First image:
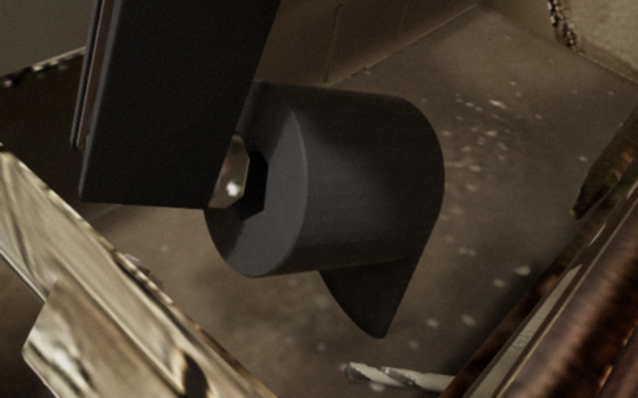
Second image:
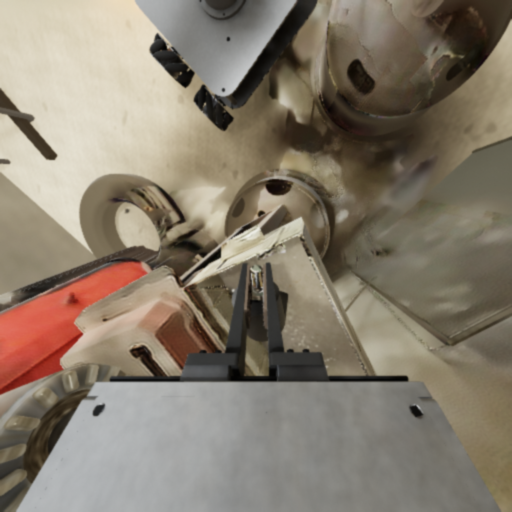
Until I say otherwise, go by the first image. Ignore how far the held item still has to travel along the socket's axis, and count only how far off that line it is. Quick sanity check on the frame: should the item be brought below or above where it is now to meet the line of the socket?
Below
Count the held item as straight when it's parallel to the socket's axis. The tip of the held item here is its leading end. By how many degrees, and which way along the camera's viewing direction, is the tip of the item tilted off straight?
7° toward the camera
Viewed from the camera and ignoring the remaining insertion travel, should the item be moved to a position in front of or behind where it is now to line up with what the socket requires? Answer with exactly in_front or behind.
in_front
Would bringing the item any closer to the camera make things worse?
No
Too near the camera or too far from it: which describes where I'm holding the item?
Too far from it.
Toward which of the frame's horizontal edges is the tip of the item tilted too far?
Toward the bottom edge
